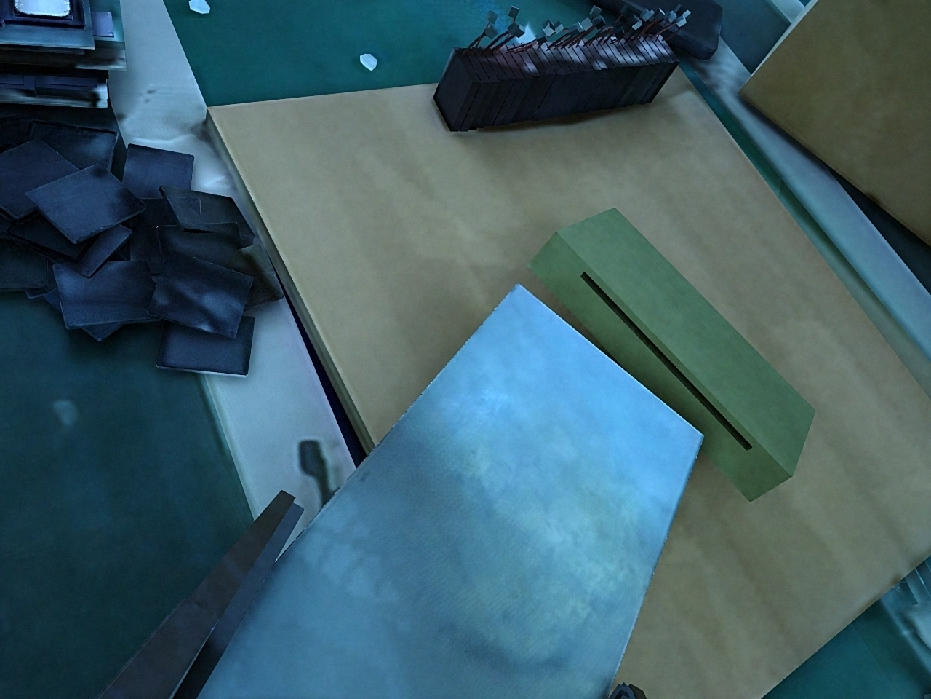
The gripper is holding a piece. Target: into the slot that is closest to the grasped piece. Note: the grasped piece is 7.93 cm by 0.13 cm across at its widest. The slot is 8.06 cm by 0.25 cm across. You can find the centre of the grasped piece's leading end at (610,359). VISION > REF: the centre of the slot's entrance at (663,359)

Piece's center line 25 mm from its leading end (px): (583,405)
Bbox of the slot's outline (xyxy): [579, 271, 752, 451]
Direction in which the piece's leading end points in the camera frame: [0.47, -0.55, 0.69]
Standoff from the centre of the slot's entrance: 15.3 mm
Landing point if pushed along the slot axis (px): (626,345)
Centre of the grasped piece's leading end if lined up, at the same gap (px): (649,374)
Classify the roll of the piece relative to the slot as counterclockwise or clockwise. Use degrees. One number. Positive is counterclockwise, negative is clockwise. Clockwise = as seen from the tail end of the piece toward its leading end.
+1.1
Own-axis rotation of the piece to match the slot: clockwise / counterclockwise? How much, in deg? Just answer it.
1.1° clockwise
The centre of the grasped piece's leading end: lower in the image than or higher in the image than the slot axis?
Higher
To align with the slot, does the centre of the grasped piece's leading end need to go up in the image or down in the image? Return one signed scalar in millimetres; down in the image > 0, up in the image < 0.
+2.1
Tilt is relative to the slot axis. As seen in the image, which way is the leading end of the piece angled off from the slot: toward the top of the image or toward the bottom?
top
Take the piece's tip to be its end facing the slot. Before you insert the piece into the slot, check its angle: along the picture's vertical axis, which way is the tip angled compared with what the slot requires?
Up
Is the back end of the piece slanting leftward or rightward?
It slants rightward.
